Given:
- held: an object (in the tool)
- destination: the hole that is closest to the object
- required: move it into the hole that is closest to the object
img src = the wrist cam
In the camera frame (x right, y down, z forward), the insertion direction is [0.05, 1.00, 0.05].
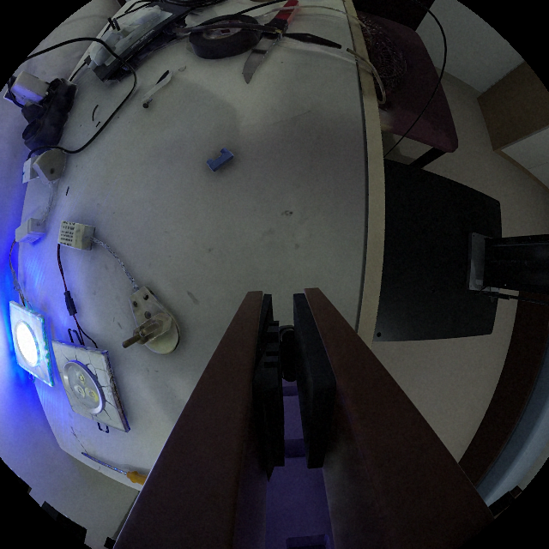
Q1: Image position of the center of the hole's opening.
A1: (297, 447)
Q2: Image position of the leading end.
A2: (289, 378)
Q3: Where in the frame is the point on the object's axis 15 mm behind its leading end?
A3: (287, 334)
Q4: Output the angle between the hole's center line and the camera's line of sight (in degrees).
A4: 43°
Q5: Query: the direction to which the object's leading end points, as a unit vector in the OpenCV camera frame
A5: [0.05, 1.00, 0.06]
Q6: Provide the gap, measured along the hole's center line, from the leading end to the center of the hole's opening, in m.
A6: 0.0341 m
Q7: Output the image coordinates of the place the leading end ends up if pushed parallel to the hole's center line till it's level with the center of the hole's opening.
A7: (291, 451)
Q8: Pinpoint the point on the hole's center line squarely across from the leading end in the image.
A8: (296, 375)
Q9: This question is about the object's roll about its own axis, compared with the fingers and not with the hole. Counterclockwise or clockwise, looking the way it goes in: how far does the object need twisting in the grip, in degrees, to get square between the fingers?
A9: clockwise, 11 degrees
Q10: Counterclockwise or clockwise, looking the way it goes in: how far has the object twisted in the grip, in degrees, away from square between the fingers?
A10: counterclockwise, 11 degrees
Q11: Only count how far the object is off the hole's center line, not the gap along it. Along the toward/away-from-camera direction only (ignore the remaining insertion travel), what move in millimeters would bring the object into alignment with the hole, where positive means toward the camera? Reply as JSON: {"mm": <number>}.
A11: {"mm": -1.9}
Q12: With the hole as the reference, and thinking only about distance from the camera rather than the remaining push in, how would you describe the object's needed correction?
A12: Further from the camera
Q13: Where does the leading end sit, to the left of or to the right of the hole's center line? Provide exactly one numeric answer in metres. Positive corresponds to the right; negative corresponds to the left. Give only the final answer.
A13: -0.0022
